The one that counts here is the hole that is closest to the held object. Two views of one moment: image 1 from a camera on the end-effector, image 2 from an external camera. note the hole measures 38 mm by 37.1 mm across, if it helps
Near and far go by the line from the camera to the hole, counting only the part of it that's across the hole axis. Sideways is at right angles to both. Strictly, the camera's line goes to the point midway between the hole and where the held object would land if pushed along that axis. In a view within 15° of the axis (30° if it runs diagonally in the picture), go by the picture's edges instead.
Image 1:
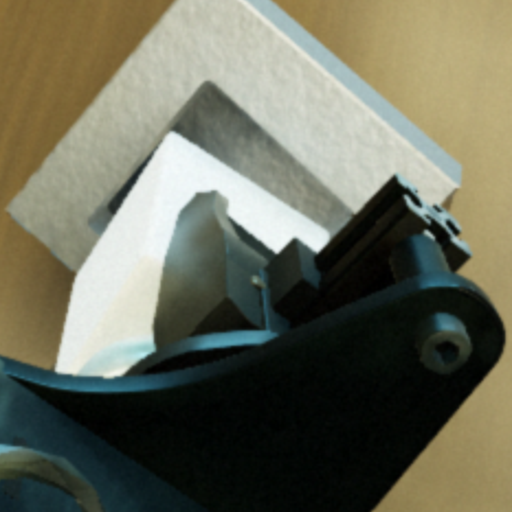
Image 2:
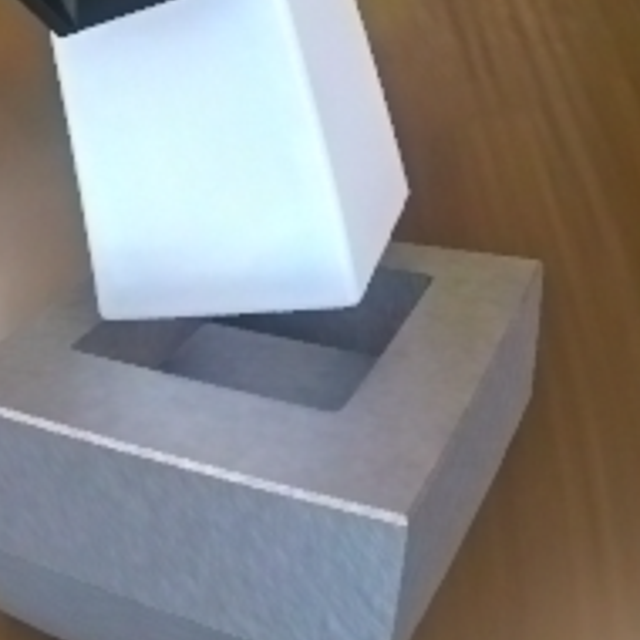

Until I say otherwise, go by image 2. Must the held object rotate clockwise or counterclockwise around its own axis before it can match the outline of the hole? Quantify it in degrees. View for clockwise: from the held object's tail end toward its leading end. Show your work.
Across its leading end, its midline runs from x=149, y=269 to x=389, y=245
Matched to the hole, that would run from x=156, y=262 to x=385, y=252
So it's rolled about 7° counterclockwise
Answer: clockwise, 7°
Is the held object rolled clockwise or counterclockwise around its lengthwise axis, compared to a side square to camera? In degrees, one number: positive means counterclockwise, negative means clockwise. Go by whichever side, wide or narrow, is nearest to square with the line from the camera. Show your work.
Across its leading end, its midline runs from x=149, y=269 to x=389, y=245
Square to the camera, that would run from x=139, y=288 to x=389, y=226
So it's rolled about 22° clockwise
Answer: -22
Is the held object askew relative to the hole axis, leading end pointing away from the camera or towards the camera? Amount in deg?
towards, 3°
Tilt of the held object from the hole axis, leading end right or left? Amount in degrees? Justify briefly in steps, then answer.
Leading end at x=264, y=258
30 mm back along its center line: x=210, y=38
If it were straight, that would be at x=252, y=33
The difference has a component of 41.6 px left
At about 7.84 px/mm, that's 41.6 / 7.84 = 5.3 mm
Its tail end leans asin(5.3 / 30) = 10° that way, so its leading end points right
Answer: right, 10°
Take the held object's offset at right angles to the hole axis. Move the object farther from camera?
No
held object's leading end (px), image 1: x=200, y=256
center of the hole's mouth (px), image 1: x=217, y=219
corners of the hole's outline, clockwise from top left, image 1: x=206, y=77, x=361, y=212, x=228, y=355, x=81, y=225
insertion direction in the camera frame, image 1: [0.23, -0.21, 0.95]
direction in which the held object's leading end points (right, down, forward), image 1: [0.08, -0.30, 0.95]
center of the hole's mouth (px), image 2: x=261, y=312
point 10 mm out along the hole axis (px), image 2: x=259, y=240
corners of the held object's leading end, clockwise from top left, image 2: x=193, y=220, x=412, y=193, x=359, y=309, x=95, y=327
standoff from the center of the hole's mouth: 4.6 mm
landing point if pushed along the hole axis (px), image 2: x=265, y=290
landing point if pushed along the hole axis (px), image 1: x=205, y=250
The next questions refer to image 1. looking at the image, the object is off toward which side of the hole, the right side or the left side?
the left side
